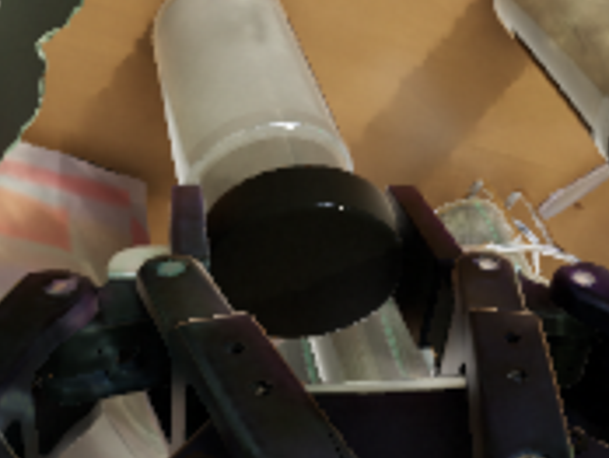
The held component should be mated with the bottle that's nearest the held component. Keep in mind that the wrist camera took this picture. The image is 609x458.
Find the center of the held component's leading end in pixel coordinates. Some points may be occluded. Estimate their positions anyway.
(298, 239)
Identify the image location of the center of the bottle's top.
(270, 195)
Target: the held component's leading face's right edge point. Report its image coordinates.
(395, 217)
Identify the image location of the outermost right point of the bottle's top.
(354, 168)
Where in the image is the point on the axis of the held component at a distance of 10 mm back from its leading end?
(302, 272)
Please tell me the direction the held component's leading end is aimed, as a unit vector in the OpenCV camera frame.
[0.03, -0.67, 0.75]
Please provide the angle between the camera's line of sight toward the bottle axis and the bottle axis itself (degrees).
47.3°
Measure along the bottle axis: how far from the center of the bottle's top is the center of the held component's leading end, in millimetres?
16 mm
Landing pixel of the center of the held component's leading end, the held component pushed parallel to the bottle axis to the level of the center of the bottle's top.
(282, 190)
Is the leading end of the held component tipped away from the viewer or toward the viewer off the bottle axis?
Away
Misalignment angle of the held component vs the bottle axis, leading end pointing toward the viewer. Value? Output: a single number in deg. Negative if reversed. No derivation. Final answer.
-4.2
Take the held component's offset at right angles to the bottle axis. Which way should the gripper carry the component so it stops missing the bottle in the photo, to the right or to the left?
It should carry it to the left.
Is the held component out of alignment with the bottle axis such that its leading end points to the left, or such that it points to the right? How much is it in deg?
Right, 7.0°
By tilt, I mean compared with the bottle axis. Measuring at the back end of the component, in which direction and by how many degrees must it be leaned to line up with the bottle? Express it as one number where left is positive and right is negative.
-7.0°
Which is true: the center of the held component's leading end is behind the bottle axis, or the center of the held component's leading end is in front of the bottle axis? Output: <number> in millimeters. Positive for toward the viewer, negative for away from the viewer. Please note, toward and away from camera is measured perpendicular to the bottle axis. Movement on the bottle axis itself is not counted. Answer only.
0
